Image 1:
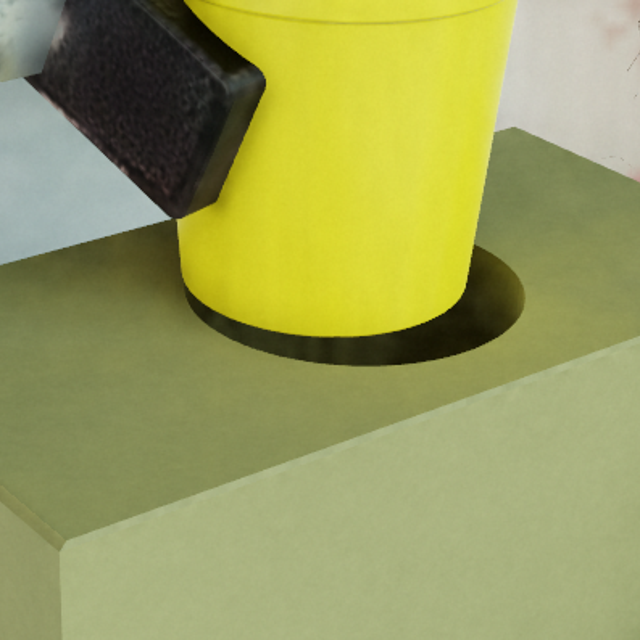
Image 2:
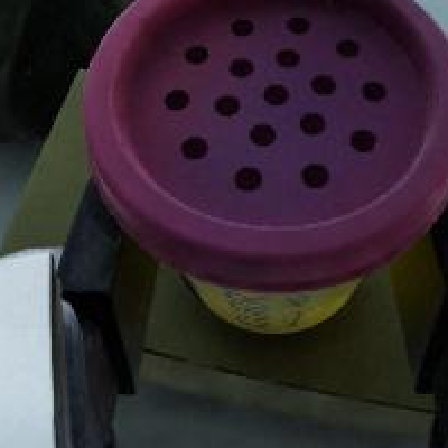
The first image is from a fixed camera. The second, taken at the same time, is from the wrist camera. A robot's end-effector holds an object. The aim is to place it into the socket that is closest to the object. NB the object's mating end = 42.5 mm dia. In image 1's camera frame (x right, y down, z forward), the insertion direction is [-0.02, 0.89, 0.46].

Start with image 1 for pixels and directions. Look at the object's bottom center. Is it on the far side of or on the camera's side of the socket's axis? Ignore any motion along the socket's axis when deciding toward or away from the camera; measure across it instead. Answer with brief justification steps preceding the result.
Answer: Image 1: bottom at [323, 273], socket at [354, 287]
Image 2: bottom at [274, 247], socket at [273, 226]
Let g be the gap along the axis, d the offset away from image 1's camera, and s the offset to the right in image 1
s ≈ -4.0 mm
In image 1 it looks 1.6 mm out along the axis: 0.9 g + 0.43 d = 1.6
In image 2 it looks 0.4 mm across the axis (right is positive): -0.77 d - 0.63 s = 0.4
Solving: g = 0.5 mm, d = 2.8 mm
Answer: far side
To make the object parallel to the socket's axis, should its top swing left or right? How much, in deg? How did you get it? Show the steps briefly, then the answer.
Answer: Bottom at [323, 273]
30 mm back along its center line: [334, 52]
If it were straight, that would be at [331, 51]
The difference has a component of 3.0 px right
At about 8.18 px/mm, that's 3.0 / 8.18 = 0.4 mm
Its top leans asin(0.4 / 30) = 1° that way, so its bottom points left
Answer: left, 1°
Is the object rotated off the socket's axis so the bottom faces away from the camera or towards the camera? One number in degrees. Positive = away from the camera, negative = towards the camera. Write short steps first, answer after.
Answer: If it were straight, the object would be seen about 65° from end-on
It's seen about 65° from end-on
Its top leans 65 - 65 = 0°
Answer: 0
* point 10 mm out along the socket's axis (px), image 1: [357, 215]
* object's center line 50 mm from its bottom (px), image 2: [275, 98]
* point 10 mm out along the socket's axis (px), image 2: [273, 205]
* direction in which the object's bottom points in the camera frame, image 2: [0.04, 0.49, 0.87]
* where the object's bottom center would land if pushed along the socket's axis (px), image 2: [274, 247]
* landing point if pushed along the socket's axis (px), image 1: [323, 277]
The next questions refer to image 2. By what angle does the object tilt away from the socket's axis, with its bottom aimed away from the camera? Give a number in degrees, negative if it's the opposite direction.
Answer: -1
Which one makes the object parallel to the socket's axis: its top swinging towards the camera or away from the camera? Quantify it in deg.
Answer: towards, 1°
